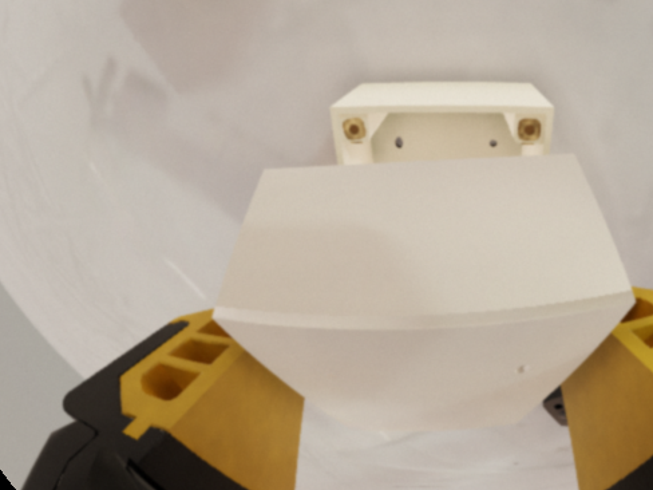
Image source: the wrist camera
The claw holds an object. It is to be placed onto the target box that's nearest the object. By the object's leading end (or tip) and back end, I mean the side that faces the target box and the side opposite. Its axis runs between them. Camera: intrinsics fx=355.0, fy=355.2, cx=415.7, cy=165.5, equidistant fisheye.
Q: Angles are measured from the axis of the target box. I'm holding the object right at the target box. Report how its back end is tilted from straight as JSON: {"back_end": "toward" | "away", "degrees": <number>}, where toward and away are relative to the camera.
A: {"back_end": "away", "degrees": 13}
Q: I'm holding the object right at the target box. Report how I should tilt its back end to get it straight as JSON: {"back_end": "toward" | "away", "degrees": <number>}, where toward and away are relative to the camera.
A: {"back_end": "toward", "degrees": 13}
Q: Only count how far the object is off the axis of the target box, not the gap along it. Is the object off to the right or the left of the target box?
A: It's off to the left.
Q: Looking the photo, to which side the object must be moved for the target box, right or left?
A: Right
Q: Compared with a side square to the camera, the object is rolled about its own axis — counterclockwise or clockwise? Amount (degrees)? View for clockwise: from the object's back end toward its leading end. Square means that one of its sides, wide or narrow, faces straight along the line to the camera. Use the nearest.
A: 1° counterclockwise
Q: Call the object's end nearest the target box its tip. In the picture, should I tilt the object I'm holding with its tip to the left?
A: No
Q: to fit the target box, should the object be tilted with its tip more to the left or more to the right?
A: right
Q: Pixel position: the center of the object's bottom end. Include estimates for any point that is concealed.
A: (427, 296)
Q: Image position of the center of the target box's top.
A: (441, 253)
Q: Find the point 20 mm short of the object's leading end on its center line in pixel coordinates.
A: (428, 355)
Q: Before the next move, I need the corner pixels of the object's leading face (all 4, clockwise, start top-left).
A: (264, 169), (574, 153), (506, 349), (356, 355)
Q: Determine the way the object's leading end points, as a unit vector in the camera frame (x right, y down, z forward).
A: [-0.01, -0.64, 0.77]
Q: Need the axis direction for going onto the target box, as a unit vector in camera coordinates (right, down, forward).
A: [0.12, -0.44, 0.89]
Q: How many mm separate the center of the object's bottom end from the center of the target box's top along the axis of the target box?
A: 21.9 mm
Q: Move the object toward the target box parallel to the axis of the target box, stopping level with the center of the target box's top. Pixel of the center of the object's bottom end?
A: (432, 252)
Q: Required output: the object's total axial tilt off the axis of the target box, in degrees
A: 15
